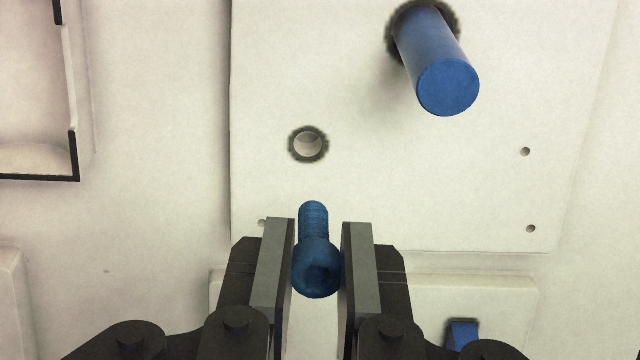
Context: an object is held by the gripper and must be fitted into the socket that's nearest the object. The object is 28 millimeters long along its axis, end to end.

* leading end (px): [313, 212]
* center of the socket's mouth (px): [307, 144]
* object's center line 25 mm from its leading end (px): [316, 270]
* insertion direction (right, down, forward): [-0.04, -0.50, 0.87]
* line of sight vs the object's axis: 33°
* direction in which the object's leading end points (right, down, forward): [-0.04, -0.50, 0.86]
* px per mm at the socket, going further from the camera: 2.9
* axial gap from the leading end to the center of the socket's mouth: 44.4 mm
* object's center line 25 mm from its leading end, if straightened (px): [317, 270]
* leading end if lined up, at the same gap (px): [312, 222]
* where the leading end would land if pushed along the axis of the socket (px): [307, 136]
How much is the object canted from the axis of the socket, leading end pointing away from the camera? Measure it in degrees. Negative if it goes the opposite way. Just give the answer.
0
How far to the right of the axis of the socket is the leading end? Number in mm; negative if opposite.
+0.2
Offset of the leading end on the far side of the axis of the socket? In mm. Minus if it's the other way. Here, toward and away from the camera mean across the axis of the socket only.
-2.9
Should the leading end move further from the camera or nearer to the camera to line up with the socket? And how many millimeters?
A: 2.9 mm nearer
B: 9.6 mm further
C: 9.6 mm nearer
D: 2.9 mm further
D
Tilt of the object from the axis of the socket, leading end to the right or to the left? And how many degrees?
right, 1°
